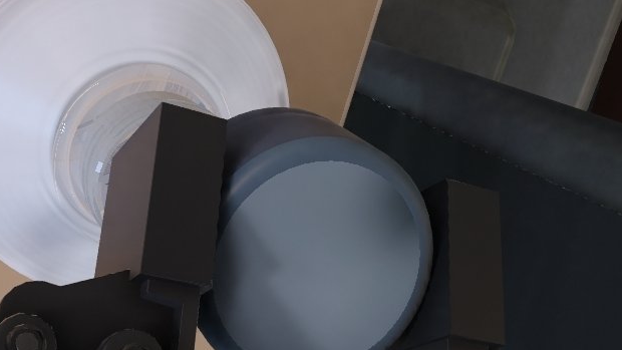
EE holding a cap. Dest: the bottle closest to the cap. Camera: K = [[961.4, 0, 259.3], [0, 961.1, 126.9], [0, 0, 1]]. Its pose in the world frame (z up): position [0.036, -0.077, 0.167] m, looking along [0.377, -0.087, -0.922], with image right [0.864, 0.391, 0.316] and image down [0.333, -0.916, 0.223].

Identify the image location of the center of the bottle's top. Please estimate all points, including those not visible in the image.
(173, 188)

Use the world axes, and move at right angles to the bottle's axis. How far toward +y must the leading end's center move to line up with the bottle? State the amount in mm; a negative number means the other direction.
-4.8

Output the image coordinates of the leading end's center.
(270, 221)

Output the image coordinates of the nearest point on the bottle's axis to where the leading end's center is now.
(218, 242)

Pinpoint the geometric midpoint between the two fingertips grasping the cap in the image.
(305, 182)

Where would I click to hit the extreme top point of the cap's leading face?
(270, 106)

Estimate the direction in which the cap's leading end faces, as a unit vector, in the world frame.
[0.02, -0.01, -1.00]

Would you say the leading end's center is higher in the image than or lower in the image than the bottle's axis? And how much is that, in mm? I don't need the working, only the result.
2.0 mm higher

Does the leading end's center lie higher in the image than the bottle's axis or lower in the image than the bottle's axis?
higher

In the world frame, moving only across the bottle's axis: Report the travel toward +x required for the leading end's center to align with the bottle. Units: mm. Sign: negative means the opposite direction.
-5.6

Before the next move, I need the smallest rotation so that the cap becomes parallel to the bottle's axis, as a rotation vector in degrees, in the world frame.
[0, 1, 0]

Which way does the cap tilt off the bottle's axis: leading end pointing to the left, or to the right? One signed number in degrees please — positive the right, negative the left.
1

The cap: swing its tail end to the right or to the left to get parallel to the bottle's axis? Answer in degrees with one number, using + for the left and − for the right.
-1

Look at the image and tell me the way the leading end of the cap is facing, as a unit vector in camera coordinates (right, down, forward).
[-0.30, -0.21, 0.93]

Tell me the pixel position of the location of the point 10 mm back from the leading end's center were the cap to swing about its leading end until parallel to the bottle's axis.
(297, 247)

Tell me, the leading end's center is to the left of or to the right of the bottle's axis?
right

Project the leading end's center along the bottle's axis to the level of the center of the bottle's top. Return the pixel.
(218, 171)
